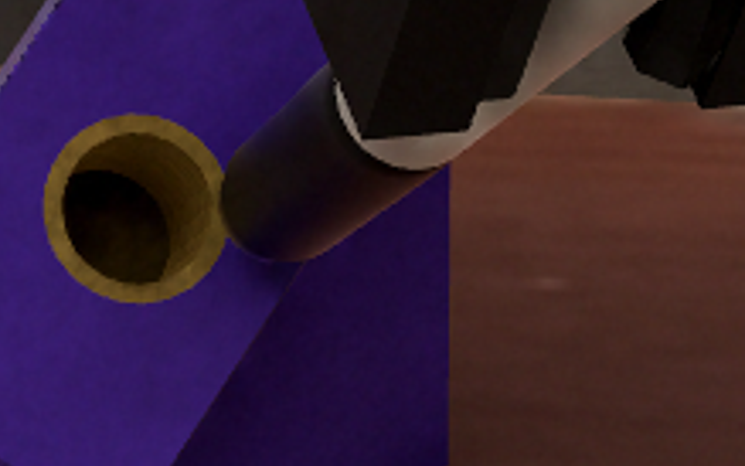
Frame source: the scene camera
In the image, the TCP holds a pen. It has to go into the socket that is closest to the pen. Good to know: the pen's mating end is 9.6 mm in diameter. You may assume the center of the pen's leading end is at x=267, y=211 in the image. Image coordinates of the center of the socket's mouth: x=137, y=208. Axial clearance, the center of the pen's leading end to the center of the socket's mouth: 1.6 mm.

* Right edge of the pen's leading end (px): x=323, y=214
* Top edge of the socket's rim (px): x=137, y=132
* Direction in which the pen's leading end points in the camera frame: [-0.28, 0.17, 0.95]
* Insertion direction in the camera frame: [-0.16, 0.05, 0.99]
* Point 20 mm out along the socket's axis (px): x=186, y=166
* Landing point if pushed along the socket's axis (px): x=263, y=214
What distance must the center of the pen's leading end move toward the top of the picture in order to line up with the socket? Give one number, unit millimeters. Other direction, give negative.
0.2
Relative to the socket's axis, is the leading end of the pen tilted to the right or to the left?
Left
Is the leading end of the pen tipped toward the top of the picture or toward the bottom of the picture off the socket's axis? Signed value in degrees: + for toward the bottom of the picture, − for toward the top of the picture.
7
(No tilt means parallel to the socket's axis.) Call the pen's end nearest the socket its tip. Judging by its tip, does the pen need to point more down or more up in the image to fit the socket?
up
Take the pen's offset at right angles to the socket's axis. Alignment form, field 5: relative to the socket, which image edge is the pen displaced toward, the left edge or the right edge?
Right edge
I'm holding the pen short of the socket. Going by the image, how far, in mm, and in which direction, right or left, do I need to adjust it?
8.8 mm, left
